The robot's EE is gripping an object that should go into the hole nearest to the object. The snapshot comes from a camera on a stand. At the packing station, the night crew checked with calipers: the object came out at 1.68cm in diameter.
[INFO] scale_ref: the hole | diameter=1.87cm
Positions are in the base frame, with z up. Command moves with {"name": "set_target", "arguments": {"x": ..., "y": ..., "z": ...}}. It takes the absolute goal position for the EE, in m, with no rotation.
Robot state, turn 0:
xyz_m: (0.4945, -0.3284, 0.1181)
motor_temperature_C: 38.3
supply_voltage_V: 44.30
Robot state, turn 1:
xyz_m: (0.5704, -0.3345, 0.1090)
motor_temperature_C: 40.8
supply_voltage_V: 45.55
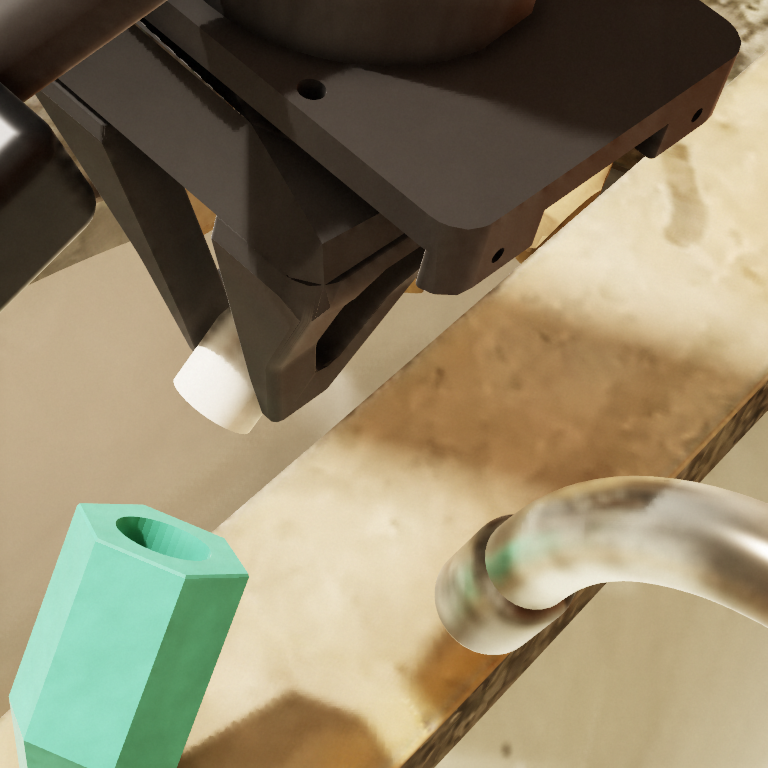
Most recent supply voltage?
45.55 V
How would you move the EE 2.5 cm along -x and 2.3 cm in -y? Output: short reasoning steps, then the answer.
Now at (0.5704, -0.3345, 0.1090)
Move by (-0.0250, -0.0230, 0.0000)
x: 0.5704 - 0.0250 = 0.5454
y: -0.3345 - 0.0230 = -0.3575
z: 0.1090 + 0.0000 = 0.1090
Answer: {"name": "set_target", "arguments": {"x": 0.5454, "y": -0.3575, "z": 0.1090}}
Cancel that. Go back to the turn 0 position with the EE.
{"name": "set_target", "arguments": {"x": 0.4945, "y": -0.3284, "z": 0.1181}}
